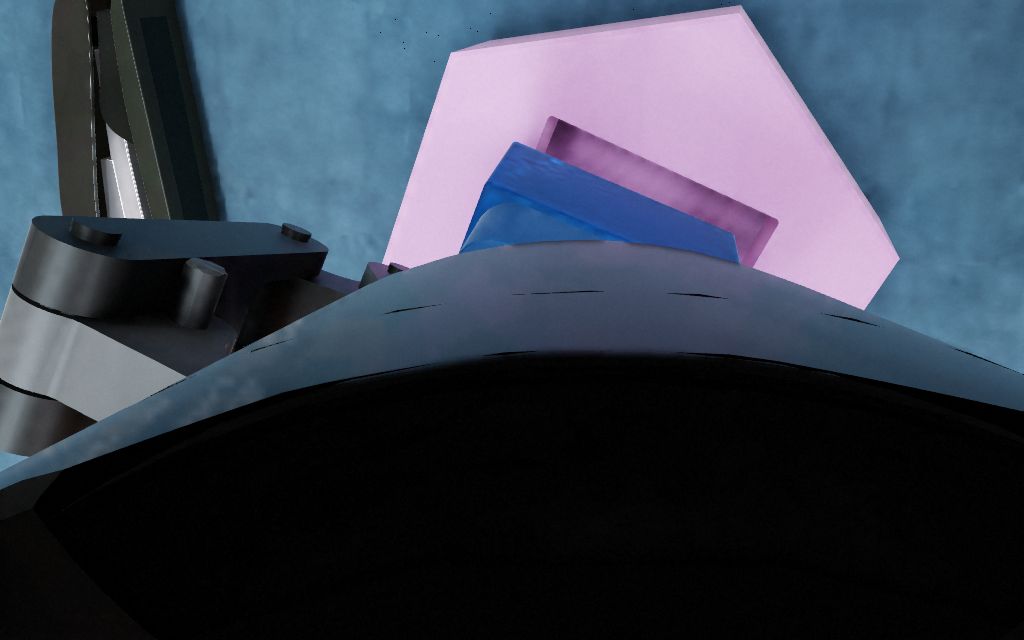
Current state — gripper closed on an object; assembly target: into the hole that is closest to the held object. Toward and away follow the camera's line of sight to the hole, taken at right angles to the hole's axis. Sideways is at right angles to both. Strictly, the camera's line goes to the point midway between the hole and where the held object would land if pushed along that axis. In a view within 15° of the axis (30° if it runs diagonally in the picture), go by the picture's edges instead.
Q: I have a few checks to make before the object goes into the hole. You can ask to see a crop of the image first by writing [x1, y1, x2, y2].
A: [240, 0, 830, 590]
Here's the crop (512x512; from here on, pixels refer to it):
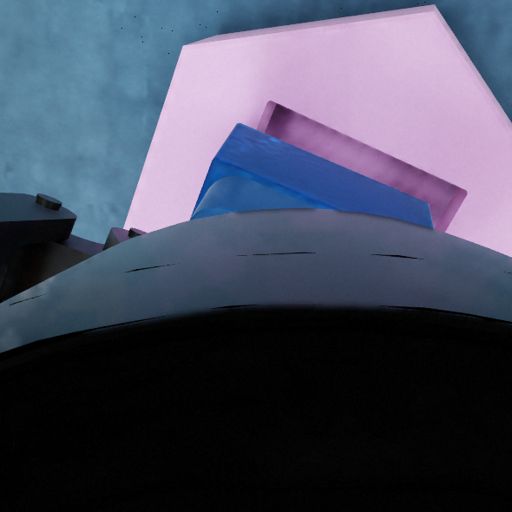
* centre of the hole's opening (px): (322, 236)
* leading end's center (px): (293, 249)
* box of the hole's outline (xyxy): [197, 99, 469, 358]
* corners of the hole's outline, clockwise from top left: (268, 99), (469, 191), (370, 358), (197, 275)
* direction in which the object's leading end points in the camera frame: [0.17, -0.45, 0.88]
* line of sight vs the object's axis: 25 degrees
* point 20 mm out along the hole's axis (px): (312, 258)
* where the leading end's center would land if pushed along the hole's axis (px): (300, 236)
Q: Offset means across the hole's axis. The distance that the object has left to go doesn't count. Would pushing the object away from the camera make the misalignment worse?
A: Yes
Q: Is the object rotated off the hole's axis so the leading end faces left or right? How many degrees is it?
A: 6 degrees left
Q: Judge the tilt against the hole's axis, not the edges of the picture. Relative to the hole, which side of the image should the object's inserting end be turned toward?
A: Right
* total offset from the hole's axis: 7.9 mm
